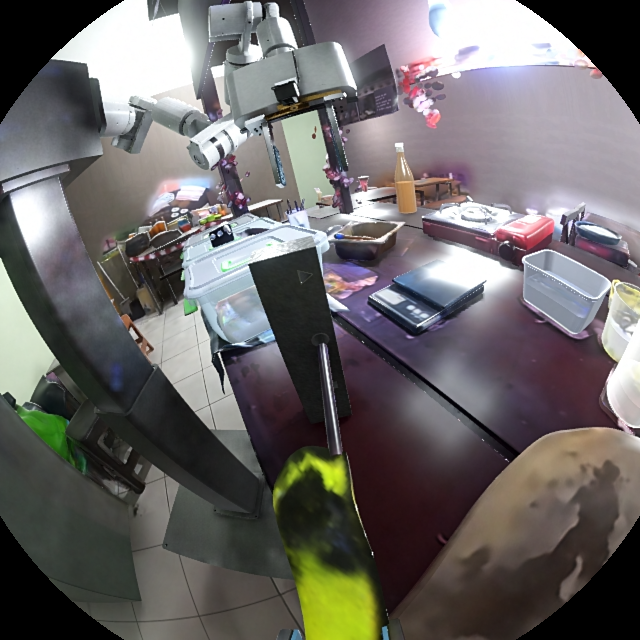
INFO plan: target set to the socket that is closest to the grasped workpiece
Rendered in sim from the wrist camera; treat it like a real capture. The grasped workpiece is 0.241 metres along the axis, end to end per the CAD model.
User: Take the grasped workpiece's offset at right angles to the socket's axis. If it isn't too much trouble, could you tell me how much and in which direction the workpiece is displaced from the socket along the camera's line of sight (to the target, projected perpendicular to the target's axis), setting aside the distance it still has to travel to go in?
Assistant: 2.0 mm away from the camera
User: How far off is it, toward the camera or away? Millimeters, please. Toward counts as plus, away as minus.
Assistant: -2.0 mm
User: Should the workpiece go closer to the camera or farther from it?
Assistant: Closer
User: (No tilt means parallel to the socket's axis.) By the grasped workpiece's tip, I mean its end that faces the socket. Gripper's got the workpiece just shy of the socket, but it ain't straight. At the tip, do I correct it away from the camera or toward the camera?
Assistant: Away
